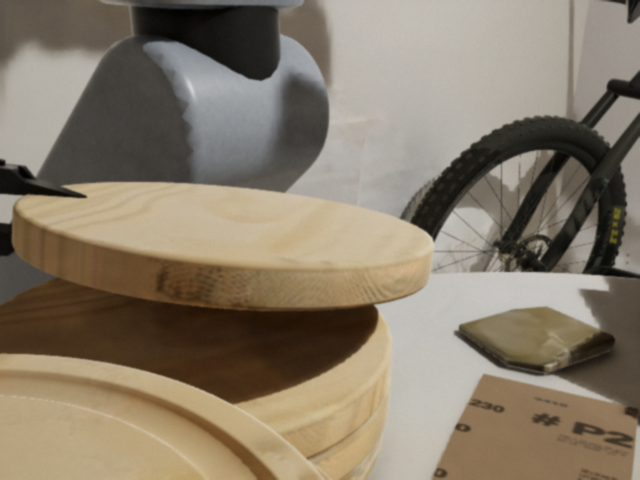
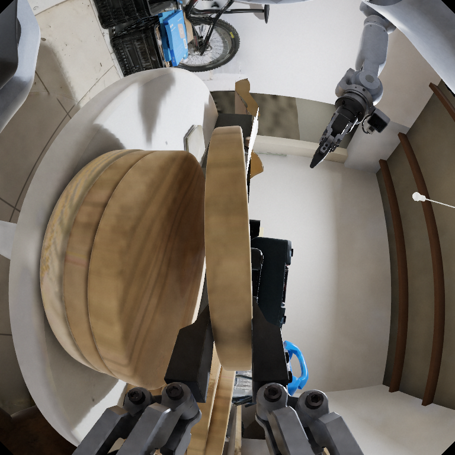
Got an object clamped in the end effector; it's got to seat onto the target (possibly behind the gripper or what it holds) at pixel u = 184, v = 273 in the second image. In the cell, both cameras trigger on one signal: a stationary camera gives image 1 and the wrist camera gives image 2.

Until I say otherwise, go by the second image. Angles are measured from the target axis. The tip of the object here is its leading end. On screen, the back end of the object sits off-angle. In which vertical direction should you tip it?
Down
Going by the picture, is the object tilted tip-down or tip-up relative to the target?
tip-down
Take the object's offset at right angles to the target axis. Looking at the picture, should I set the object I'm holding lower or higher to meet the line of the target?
lower
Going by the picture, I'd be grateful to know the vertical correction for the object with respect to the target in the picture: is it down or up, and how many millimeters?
Down, 26 mm
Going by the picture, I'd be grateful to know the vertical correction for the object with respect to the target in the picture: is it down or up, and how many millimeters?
Down, 26 mm
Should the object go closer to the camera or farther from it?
Closer
